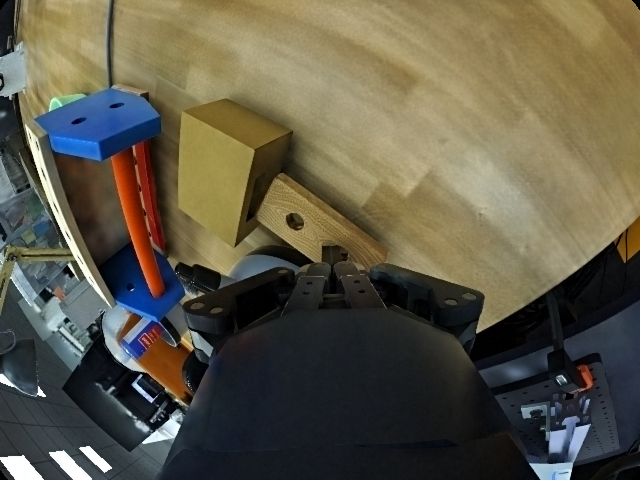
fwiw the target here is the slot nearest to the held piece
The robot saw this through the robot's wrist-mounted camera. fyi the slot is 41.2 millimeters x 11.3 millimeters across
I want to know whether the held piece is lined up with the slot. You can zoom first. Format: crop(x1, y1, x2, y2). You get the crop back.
crop(200, 110, 410, 320)
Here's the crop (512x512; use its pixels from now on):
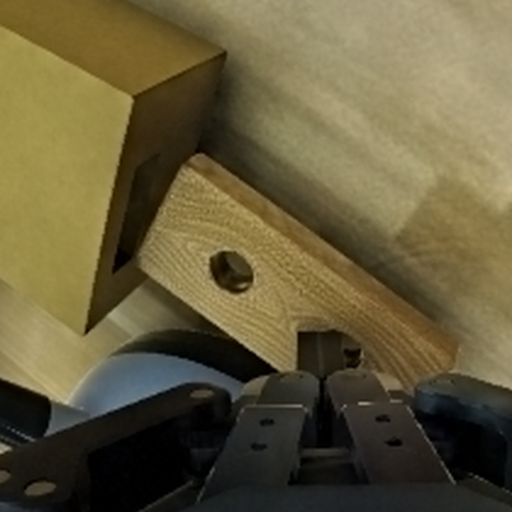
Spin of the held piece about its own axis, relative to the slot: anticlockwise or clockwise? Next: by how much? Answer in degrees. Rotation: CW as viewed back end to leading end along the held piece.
Clockwise, 3°
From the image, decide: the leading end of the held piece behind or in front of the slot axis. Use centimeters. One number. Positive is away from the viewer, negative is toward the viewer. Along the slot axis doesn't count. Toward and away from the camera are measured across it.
0.11
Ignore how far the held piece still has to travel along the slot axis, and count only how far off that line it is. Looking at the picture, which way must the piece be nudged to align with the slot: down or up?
Down
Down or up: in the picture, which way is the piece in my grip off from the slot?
up
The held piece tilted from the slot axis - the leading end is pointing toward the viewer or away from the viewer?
Toward
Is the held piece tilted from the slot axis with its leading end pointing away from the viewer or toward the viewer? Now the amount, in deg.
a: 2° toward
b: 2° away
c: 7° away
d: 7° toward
d
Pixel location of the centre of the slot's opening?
(134, 216)
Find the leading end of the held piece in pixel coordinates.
(163, 208)
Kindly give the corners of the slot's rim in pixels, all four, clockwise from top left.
(136, 166), (161, 150), (132, 257), (110, 276)
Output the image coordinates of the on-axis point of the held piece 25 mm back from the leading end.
(234, 260)
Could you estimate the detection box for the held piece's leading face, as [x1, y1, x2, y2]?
[131, 149, 199, 264]
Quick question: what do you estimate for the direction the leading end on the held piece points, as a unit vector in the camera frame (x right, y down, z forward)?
[-0.81, -0.59, -0.05]
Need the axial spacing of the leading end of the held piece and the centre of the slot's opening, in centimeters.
0.59 cm
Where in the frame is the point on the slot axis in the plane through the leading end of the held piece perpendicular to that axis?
(150, 226)
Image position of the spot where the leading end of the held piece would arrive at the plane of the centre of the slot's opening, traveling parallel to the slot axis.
(146, 198)
